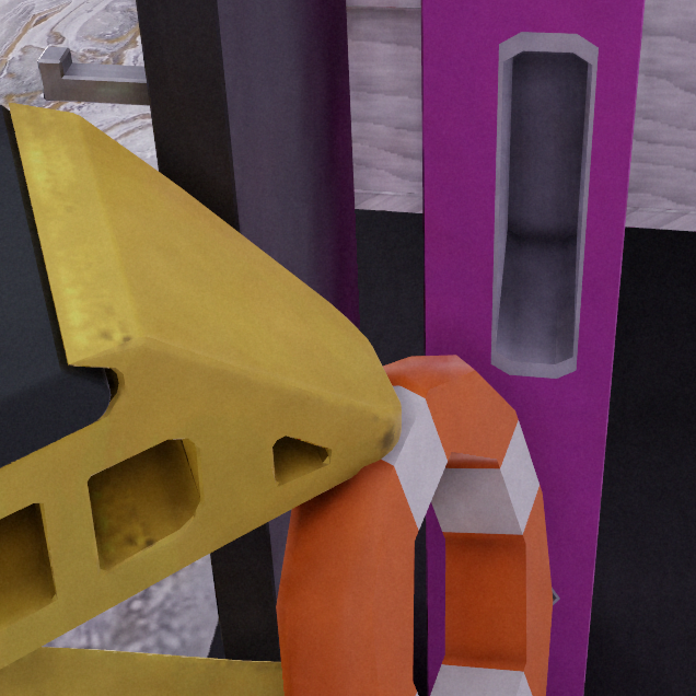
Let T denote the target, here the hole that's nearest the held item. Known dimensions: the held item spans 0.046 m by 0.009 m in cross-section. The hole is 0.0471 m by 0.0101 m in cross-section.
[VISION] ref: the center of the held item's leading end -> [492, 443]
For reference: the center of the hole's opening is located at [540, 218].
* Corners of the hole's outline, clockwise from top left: [503, 50], [593, 53], [572, 365], [495, 359]
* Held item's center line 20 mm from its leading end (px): [440, 580]
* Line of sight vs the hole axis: 36 deg
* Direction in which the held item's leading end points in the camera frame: [0.38, -0.52, 0.76]
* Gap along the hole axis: 32.0 mm
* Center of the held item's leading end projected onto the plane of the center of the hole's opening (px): [509, 263]
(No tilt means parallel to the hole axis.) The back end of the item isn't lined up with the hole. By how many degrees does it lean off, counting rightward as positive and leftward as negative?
-11°
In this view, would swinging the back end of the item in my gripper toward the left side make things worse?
Yes
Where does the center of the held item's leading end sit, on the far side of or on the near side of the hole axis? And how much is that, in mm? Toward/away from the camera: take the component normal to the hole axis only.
Far side, 7.4 mm
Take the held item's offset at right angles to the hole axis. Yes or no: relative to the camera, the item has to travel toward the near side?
Yes
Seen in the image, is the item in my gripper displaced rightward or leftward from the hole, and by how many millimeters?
Leftward, 3.3 mm
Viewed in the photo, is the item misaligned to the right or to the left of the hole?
Left
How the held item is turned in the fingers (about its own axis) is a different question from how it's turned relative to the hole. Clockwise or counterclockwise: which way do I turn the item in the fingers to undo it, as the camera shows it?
clockwise
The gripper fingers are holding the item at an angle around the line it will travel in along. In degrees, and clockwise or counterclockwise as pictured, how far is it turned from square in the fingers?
19 degrees, counterclockwise
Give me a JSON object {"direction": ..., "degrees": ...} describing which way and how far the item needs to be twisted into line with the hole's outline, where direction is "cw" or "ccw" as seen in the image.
{"direction": "cw", "degrees": 17}
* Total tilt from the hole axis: 11 deg
